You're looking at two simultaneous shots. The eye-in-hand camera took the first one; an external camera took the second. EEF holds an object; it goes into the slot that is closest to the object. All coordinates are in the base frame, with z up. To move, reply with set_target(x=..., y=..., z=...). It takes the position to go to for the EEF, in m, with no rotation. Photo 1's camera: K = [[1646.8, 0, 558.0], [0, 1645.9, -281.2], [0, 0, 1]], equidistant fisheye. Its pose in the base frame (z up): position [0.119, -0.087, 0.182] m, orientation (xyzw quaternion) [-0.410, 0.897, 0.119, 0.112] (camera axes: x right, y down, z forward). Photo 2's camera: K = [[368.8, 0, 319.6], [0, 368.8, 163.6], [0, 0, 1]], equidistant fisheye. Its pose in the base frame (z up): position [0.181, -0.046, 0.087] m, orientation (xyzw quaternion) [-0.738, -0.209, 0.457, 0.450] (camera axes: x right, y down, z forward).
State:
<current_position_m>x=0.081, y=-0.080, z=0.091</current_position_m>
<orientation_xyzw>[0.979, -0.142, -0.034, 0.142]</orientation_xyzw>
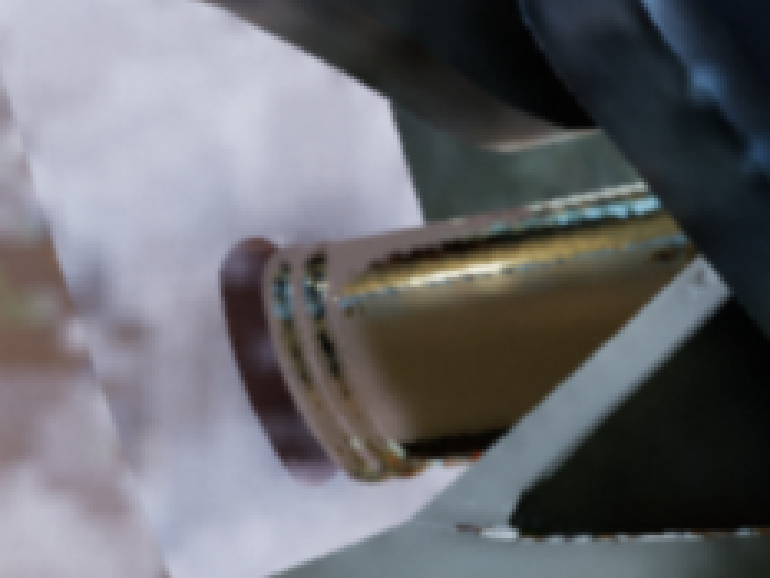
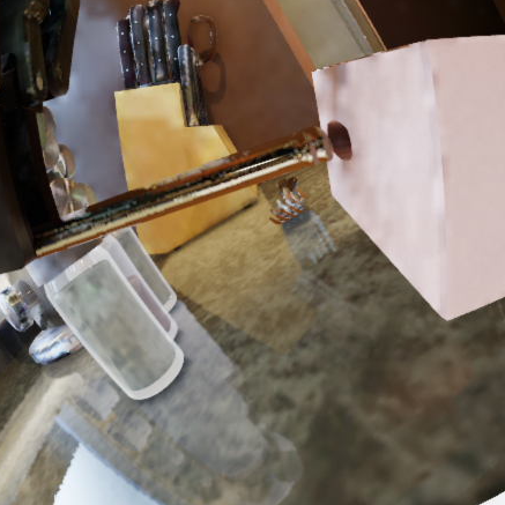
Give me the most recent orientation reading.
[0.979, -0.142, -0.034, 0.142]
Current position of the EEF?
x=0.081, y=-0.080, z=0.091
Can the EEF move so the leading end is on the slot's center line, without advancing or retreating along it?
set_target(x=0.081, y=-0.080, z=0.091)
